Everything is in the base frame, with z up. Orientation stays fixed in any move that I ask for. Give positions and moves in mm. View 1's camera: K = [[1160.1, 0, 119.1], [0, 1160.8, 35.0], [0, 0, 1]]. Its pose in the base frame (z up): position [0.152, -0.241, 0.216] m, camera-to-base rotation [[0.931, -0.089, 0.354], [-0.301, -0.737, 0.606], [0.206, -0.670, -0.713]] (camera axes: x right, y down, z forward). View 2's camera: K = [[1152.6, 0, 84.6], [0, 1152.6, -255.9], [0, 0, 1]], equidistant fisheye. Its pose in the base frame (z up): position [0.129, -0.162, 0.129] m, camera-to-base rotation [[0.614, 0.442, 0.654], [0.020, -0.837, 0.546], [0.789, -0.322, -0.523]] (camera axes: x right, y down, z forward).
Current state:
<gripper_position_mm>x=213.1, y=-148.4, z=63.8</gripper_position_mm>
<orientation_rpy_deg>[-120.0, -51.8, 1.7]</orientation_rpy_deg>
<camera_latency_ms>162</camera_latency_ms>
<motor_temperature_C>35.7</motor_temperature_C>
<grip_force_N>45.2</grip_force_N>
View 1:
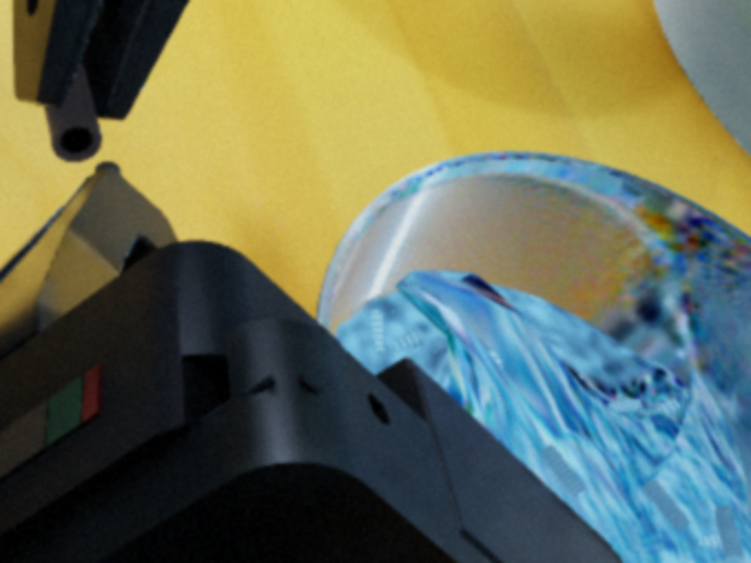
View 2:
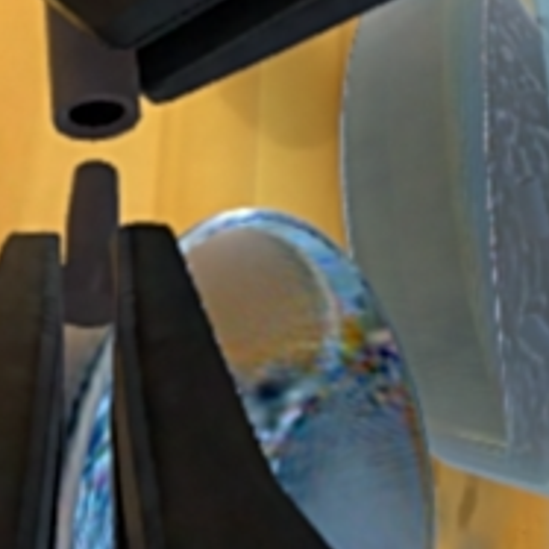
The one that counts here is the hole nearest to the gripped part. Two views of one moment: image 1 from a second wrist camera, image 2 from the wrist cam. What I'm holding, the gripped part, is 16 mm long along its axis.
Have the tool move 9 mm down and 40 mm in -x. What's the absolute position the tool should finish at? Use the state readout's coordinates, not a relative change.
x=173.1, y=-148.4, z=54.8
